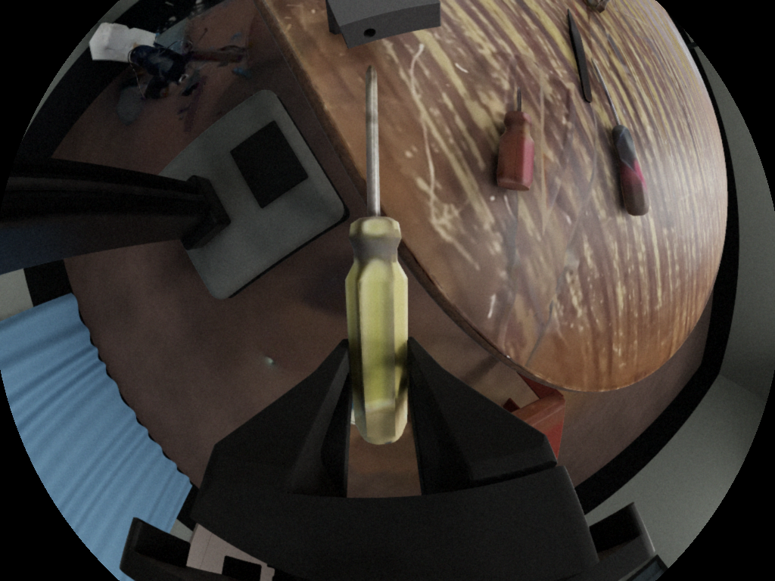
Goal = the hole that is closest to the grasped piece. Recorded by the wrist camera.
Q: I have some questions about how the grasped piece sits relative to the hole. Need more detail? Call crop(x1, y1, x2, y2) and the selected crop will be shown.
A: crop(300, 0, 440, 140)
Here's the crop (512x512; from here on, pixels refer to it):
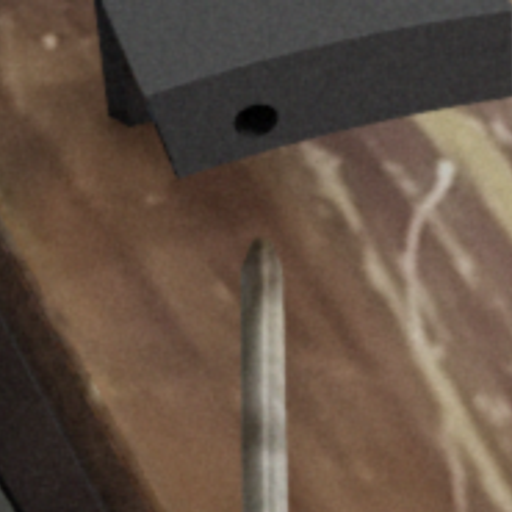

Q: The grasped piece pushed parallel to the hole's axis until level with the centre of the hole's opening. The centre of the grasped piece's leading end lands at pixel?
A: (221, 154)

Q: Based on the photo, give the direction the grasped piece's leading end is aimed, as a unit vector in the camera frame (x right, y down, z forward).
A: [-0.02, -0.99, -0.17]

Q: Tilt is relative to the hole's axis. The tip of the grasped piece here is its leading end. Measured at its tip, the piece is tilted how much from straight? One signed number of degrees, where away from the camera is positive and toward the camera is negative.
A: -7.8°

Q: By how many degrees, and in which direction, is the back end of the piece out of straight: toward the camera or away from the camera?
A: 7.8°, away from the camera

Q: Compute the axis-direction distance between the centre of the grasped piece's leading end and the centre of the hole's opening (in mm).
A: 20.2 mm

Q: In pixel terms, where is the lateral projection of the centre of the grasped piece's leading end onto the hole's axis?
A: (299, 203)

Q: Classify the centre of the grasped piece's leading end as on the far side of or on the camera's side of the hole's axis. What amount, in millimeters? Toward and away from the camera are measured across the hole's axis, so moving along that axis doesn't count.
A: far side, 3.4 mm

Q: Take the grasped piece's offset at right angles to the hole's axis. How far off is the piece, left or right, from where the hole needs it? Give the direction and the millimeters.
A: 5.9 mm left

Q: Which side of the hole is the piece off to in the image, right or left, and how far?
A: Left, 5.9 mm

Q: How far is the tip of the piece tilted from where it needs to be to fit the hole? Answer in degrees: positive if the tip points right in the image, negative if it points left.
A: +17.4°

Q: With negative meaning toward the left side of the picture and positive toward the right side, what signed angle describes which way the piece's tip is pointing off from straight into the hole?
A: +17.4°

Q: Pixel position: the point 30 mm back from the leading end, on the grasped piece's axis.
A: (262, 447)

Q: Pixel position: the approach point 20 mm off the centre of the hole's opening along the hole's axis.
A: (299, 202)

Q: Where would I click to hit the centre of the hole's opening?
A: (255, 120)

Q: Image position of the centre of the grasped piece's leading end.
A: (261, 239)
